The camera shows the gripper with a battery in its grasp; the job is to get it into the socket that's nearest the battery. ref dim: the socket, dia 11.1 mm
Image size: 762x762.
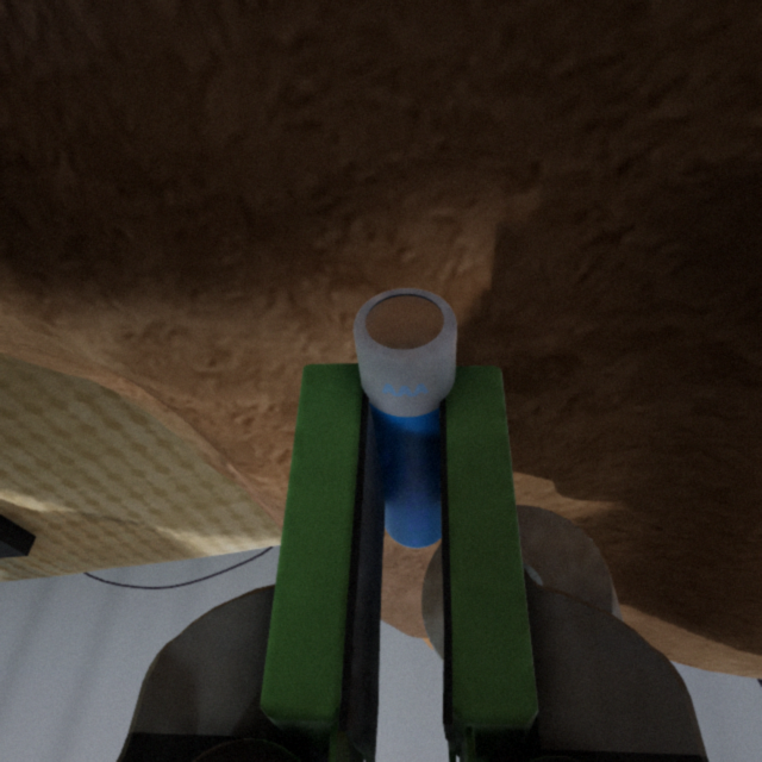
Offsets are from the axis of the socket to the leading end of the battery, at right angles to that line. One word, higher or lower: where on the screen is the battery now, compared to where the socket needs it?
higher

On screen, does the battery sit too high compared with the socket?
Yes

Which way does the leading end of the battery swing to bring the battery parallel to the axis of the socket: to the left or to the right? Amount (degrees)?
18 degrees right

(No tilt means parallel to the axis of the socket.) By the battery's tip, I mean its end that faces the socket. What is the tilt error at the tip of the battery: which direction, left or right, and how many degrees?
Left, 18°
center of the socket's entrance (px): [511, 591]
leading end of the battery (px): [416, 521]
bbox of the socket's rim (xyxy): [480, 560, 543, 624]
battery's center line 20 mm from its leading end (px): [412, 452]
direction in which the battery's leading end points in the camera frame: [0.07, 0.63, 0.77]
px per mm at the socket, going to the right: 5.7
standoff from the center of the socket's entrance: 22.7 mm
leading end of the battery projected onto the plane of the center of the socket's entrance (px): [457, 574]
